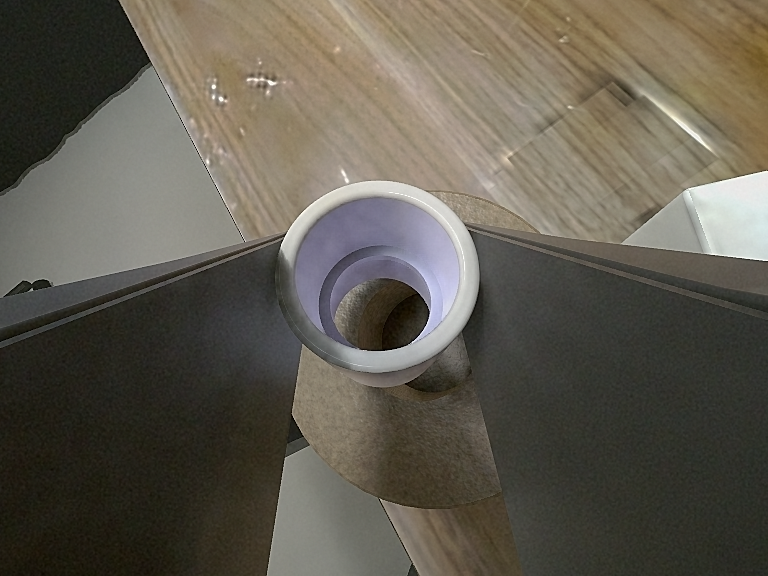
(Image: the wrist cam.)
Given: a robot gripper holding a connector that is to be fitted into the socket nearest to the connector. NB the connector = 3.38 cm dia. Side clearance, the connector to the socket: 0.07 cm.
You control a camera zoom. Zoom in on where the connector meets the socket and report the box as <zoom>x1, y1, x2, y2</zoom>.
<zoom>250, 160, 620, 530</zoom>
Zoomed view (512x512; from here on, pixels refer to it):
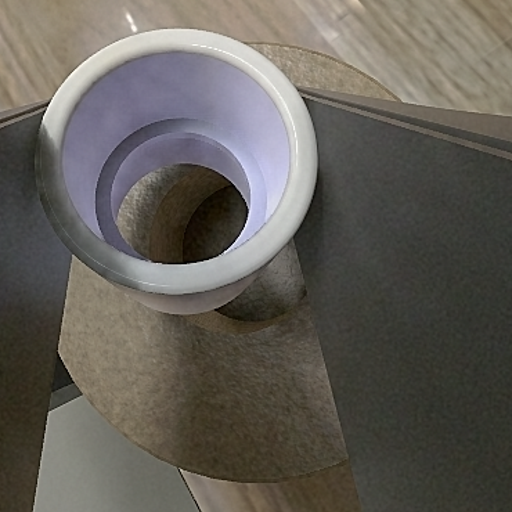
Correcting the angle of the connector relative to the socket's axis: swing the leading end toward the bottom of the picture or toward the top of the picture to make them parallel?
Up
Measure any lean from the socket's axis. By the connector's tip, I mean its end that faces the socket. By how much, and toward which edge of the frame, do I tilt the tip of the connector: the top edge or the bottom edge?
7° toward the top edge
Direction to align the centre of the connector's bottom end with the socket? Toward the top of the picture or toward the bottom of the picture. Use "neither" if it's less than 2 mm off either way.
Down
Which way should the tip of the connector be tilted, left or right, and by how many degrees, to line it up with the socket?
Right, 14 degrees
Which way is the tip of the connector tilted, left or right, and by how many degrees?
Left, 14 degrees
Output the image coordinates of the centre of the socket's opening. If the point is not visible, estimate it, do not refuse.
x=230, y=244
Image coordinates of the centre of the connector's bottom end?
x=183, y=228
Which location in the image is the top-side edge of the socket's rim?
x=228, y=160
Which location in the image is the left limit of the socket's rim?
x=148, y=245
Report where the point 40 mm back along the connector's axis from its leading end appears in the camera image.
x=176, y=158
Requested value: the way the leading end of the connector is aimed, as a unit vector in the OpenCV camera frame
[0.02, 0.31, 0.95]
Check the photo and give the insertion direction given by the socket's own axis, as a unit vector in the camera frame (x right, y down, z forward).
[0.27, 0.18, 0.95]
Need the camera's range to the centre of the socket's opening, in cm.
10.2 cm
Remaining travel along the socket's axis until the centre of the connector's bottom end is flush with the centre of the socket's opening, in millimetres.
Hard to tell when looking along the axis: roughly 2 to 13 mm. A side view would help.
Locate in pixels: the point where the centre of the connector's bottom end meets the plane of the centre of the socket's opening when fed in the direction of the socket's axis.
x=189, y=230
